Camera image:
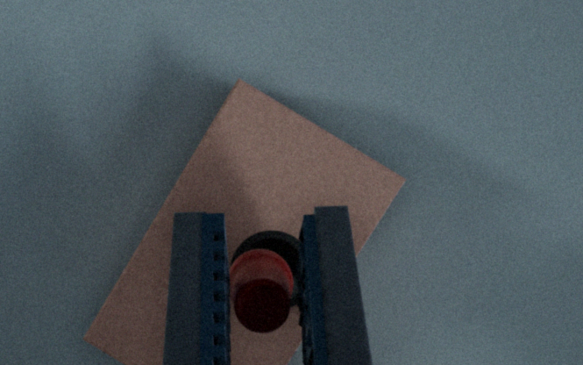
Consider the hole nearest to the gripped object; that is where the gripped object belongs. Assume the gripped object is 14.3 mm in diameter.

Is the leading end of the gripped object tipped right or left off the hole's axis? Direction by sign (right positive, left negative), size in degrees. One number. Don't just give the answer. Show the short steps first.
Leading end at [260, 280]
30 mm back along its center line: [261, 304]
If it were straight, that would be at [265, 311]
The difference has a component of 3.2 px left
At about 5.47 px/mm, that's 3.2 / 5.47 = 0.6 mm
Its back end leans asin(0.6 / 30) = 1° that way, so its leading end points right
Answer: 1
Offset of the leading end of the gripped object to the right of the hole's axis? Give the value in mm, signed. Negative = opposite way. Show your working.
Leading end at [260, 280], hole at [271, 271]
Gap along the axis ≈ 7.8 mm
Pushed straight in, it lands at [258, 274]
Its miss has a component of 12.6 px left
Scale that way ≈ 4.33 px/mm
Offset = 12.6 / 4.33 = 2.9 mm
Answer: -2.9
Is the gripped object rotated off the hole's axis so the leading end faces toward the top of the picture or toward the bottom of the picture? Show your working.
Leading end at [260, 280]
30 mm back along its center line: [261, 304]
If it were straight, that would be at [265, 311]
The difference has a component of 6.9 px toward the top of the picture
At about 5.35 px/mm, that's 6.9 / 5.35 = 1.3 mm
Its back end leans asin(1.3 / 30) = 2° that way, so its leading end points toward the bottom of the picture
Answer: Down
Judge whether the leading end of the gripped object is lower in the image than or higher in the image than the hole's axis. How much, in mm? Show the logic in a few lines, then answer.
Leading end at [260, 280], hole at [271, 271]
Gap along the axis ≈ 7.8 mm
Pushed straight in, it lands at [258, 274]
Its miss has a component of 2.8 px toward the bottom of the picture
Scale that way ≈ 4.25 px/mm
Offset = 2.8 / 4.25 = 0.7 mm
Answer: Lower, 0.7 mm
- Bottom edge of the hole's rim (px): [271, 304]
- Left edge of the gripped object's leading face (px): [227, 279]
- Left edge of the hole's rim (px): [237, 271]
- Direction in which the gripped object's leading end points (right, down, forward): [0.09, -0.07, 0.99]
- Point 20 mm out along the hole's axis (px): [276, 288]
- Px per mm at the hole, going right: 4.3
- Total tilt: 3°
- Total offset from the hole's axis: 3.0 mm
